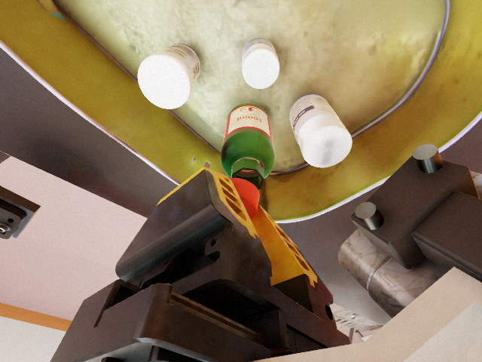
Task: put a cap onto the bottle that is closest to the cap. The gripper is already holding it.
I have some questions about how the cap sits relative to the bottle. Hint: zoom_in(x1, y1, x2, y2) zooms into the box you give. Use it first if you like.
zoom_in(180, 130, 280, 230)
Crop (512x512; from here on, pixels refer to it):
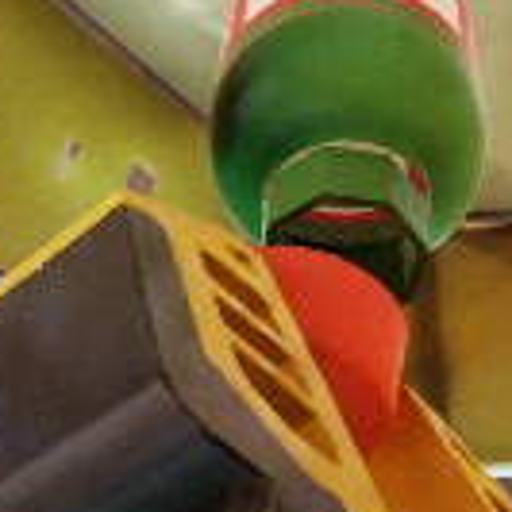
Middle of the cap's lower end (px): (300, 319)
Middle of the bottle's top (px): (341, 262)
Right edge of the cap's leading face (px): (407, 336)
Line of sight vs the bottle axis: 39°
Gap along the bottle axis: 4.8 mm
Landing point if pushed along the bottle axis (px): (301, 295)
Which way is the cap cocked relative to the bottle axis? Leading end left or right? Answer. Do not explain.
Right
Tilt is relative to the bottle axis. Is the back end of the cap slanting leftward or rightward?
It slants leftward.
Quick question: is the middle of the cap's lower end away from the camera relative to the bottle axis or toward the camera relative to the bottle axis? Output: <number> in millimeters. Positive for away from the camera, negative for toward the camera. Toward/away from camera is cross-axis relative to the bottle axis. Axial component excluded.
5.6
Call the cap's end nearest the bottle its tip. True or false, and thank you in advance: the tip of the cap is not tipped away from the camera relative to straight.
True
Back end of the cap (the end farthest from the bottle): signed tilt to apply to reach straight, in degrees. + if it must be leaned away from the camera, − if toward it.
-8°
